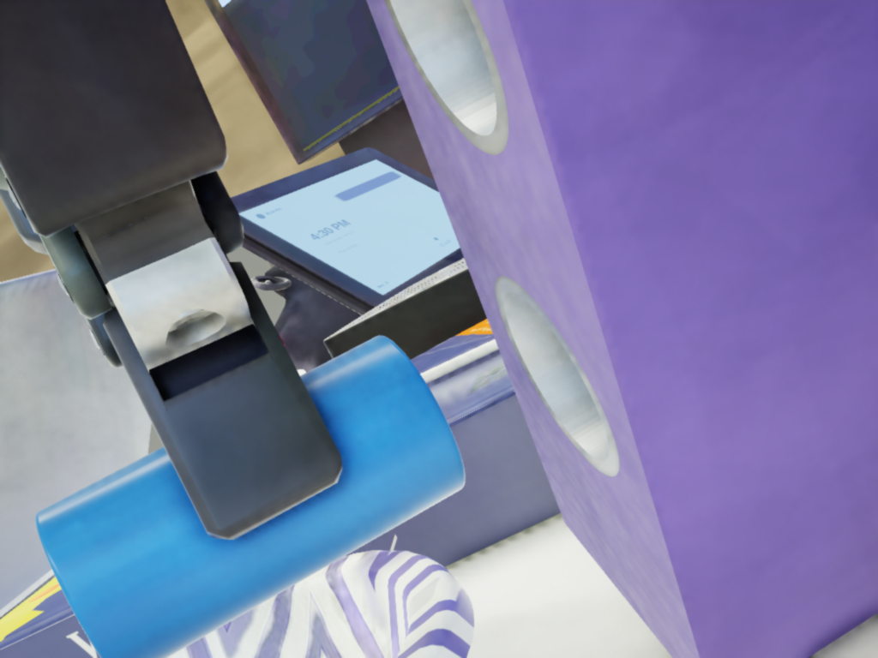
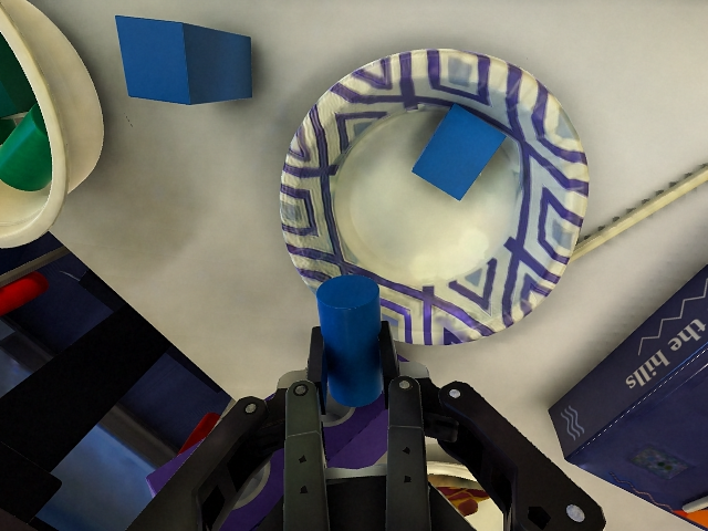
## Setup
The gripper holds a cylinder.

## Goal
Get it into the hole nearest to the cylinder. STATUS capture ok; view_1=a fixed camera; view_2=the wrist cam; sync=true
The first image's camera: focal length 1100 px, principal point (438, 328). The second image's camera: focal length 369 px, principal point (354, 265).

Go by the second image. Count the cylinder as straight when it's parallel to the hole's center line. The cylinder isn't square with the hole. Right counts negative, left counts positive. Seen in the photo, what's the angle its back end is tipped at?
7°
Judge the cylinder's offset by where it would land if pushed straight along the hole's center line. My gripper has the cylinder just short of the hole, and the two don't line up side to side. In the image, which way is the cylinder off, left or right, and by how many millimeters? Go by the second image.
Right, 16.3 mm
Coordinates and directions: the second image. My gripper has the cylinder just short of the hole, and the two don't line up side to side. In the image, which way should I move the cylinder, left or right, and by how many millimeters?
Left, 16.3 mm
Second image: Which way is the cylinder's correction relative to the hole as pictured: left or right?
Left
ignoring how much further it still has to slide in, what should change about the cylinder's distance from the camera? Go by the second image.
make it farther
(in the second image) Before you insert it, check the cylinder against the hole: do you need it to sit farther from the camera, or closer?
Farther
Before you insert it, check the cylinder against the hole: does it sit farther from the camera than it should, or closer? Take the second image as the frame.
Closer
